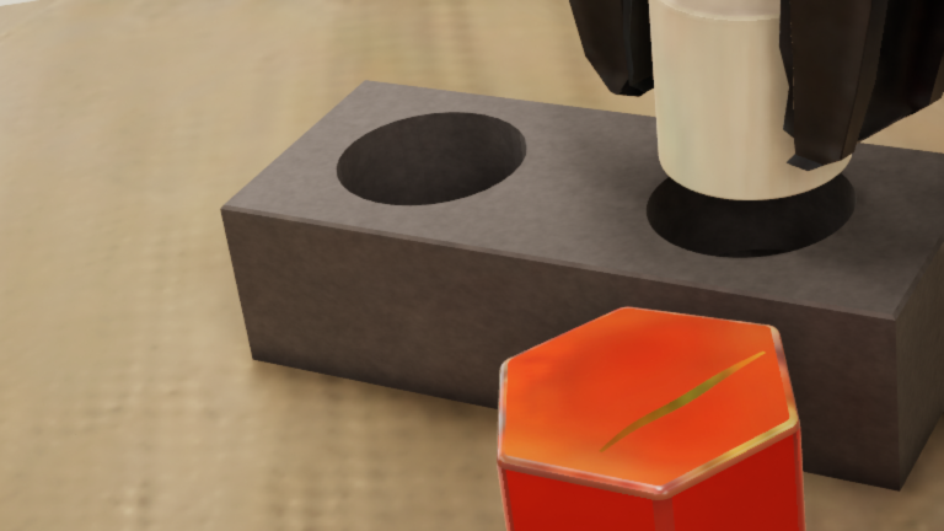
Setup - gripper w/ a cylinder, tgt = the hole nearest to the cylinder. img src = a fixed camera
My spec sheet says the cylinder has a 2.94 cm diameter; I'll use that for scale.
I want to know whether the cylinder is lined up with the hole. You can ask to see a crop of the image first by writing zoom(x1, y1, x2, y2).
zoom(500, 0, 880, 380)
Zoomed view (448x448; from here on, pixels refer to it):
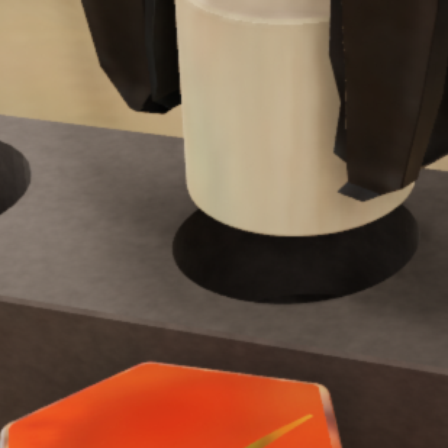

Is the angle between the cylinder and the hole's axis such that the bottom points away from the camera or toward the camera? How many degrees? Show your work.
If it were straight, the cylinder would be seen about 61° from end-on
It's seen about 60° from end-on
Its tail end leans 61 - 60 = 1° toward the camera, so its bottom points away from the camera
So: away, 1°

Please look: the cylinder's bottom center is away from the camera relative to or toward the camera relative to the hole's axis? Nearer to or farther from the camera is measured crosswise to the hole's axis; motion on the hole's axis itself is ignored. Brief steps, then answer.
Bottom at [300, 179], hole at [295, 239]
Gap along the axis ≈ 8.2 mm
Pushed straight in, it lands at [304, 234]
Its miss has a component of 4.5 px away from the camera
Scale that way ≈ 3.82 px/mm
Offset = 4.5 / 3.82 = 1.2 mm
So: away

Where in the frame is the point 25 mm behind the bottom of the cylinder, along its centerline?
[294, 4]

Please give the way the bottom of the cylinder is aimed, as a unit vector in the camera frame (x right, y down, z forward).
[0.10, 0.84, 0.53]

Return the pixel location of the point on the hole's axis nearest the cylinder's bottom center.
[291, 184]

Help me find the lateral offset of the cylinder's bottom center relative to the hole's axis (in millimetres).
1.7 mm
